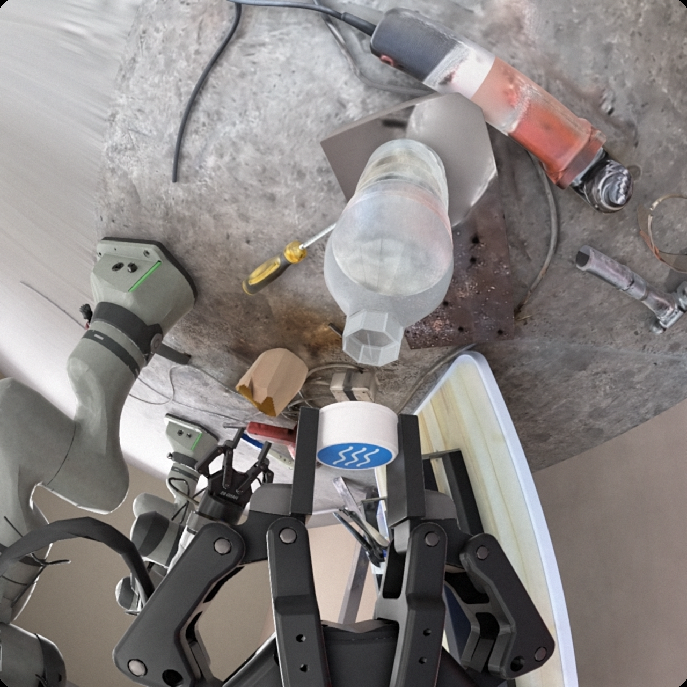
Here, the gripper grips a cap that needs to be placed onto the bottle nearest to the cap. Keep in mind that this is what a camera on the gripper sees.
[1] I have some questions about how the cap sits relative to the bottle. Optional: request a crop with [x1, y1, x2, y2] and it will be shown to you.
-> [270, 270, 490, 490]
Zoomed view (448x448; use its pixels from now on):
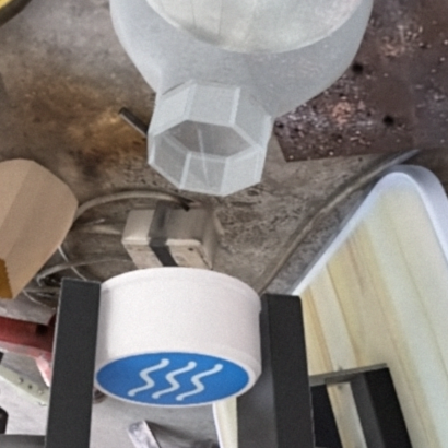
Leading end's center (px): (174, 310)
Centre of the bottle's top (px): (205, 157)
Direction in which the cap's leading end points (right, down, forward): [0.03, -0.76, 0.65]
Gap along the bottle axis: 34.3 mm
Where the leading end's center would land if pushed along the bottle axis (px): (204, 167)
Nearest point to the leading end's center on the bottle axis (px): (173, 302)
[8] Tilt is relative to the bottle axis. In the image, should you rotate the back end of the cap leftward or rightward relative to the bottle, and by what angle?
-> Leftward, 11°
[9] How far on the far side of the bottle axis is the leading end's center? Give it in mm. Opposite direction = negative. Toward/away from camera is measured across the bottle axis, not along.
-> +3.2
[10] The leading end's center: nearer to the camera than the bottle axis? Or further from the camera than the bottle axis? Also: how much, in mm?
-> Further, 3.2 mm
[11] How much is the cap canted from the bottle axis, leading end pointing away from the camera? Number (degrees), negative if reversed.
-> +1
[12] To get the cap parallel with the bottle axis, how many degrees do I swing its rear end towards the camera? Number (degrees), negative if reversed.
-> -1
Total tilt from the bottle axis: 11°
